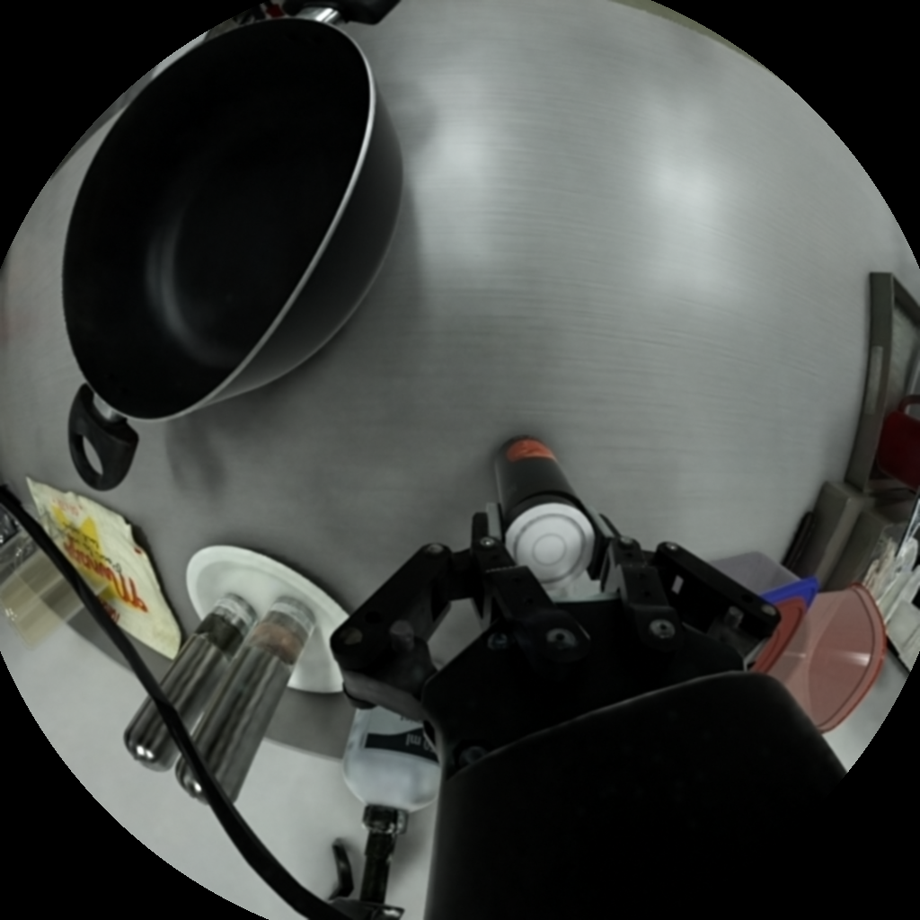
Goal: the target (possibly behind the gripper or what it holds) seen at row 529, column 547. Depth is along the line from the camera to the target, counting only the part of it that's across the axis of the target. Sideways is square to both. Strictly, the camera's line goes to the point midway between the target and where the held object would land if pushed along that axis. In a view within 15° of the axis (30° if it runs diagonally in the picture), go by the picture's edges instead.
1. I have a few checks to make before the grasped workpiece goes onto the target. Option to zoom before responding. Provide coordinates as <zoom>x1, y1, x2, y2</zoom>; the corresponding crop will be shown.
<zoom>440, 430, 620, 610</zoom>
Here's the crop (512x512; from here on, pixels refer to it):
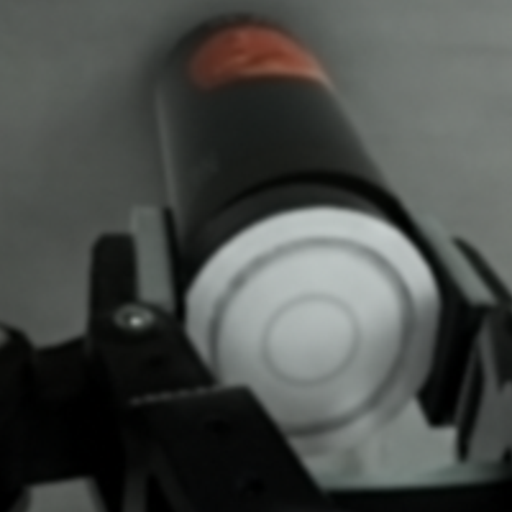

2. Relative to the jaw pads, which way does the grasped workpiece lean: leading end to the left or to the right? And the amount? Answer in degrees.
0°
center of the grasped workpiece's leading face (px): (294, 307)

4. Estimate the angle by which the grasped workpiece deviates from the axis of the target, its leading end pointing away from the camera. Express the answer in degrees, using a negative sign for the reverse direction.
10

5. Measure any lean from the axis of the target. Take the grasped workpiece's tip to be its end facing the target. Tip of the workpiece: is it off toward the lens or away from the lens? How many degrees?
Away from the lens, 10°

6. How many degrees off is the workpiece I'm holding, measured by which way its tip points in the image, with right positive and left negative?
-4°
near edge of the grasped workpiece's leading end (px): (254, 194)
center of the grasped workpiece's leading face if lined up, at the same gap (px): (312, 303)
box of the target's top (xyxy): [184, 169, 422, 379]
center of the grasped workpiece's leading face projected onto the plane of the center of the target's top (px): (287, 285)
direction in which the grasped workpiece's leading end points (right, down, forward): [0.03, -0.17, 0.99]
